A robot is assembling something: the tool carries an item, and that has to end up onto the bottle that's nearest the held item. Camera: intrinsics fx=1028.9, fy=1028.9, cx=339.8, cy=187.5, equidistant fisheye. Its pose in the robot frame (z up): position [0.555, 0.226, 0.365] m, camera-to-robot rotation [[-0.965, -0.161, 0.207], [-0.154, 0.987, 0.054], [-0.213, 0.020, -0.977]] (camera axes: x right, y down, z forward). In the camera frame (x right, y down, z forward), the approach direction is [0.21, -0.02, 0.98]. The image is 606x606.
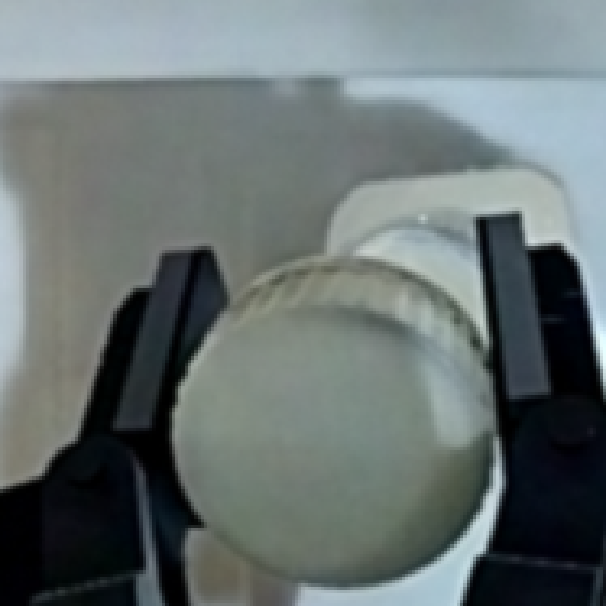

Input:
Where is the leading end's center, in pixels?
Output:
[347, 397]
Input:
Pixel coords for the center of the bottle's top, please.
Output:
[408, 344]
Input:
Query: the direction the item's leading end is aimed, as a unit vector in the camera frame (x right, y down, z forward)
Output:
[0.12, -0.20, 0.97]
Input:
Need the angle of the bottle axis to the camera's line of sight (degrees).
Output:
13
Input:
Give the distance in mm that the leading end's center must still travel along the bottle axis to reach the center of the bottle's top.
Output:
Can't tell exactly from nearly end-on: probably 19 to 37 mm. A side view would settle it.
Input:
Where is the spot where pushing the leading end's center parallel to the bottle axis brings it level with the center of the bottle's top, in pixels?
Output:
[387, 355]
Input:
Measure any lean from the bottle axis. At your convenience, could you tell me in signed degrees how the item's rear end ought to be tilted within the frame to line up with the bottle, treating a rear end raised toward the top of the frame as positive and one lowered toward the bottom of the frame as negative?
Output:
+10°
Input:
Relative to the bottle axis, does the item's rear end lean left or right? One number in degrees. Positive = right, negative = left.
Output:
5
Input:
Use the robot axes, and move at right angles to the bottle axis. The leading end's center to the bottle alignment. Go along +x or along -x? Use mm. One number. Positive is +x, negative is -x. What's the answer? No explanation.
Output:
-3.1
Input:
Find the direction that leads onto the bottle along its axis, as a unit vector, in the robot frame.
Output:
[0.00, 0.00, -1.00]
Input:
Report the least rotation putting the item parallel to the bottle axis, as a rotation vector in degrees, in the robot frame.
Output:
[9, 7, 0]
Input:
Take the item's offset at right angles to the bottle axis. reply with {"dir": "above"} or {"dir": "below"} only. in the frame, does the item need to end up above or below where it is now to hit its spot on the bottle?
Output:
{"dir": "above"}
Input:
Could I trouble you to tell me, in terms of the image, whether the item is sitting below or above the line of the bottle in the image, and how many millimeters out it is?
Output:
Below, 2.1 mm
